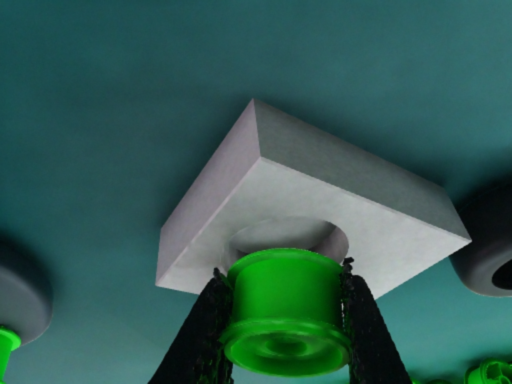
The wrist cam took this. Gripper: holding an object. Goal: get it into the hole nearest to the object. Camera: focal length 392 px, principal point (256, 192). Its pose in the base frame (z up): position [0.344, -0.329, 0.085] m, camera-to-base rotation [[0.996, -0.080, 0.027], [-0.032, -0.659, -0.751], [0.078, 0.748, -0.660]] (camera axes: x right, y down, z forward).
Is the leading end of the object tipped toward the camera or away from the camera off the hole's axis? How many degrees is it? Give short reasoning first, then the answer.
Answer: If it were straight, the object would be seen about 62° from end-on
It's seen about 60° from end-on
Its rear end leans 62 - 60 = 2° toward the camera, so its leading end points away from the camera
Final answer: Away, 2 degrees
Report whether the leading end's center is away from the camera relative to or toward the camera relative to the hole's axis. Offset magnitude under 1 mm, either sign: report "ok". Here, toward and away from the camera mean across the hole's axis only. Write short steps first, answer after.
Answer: Leading end at (287, 278), hole at (284, 255)
Gap along the axis ≈ 7.8 mm
Pushed straight in, it lands at (284, 255)
Its miss has a component of 0.4 px toward the camera
Scale that way ≈ 1.79 px/mm
Offset = 0.4 / 1.79 = 0.2 mm
Final answer: ok
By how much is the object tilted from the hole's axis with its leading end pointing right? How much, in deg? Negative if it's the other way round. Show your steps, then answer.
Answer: Leading end at (287, 278)
20 mm back along its center line: (285, 349)
If it were straight, that would be at (298, 350)
The difference has a component of 11.8 px left
At about 4.0 px/mm, that's 11.8 / 4.0 = 3.0 mm
Its rear end leans asin(3.0 / 20) = 9° that way, so its leading end points right
Final answer: 9
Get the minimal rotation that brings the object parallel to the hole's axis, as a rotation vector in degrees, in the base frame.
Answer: [2, 9, 0]
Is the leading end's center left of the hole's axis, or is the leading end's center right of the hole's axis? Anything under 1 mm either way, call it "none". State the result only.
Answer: none
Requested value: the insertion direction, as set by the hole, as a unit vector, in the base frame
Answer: [0.00, 0.00, -1.00]
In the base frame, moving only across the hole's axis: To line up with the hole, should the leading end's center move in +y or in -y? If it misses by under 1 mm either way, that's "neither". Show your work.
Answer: Move right ≈ 0.1 mm, along [0.99, 0.10, 0.00]
Move away from the camera ≈ 0.3 mm, along [0.10, -0.99, 0.00]
y: 0.1 × 0.1 + 0.3 × -0.99 = -0.3 mm
Final answer: neither
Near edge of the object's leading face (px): (282, 243)
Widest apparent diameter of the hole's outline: 129 px
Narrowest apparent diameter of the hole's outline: 70 px
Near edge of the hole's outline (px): (278, 217)
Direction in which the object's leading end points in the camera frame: [0.07, -0.73, 0.68]
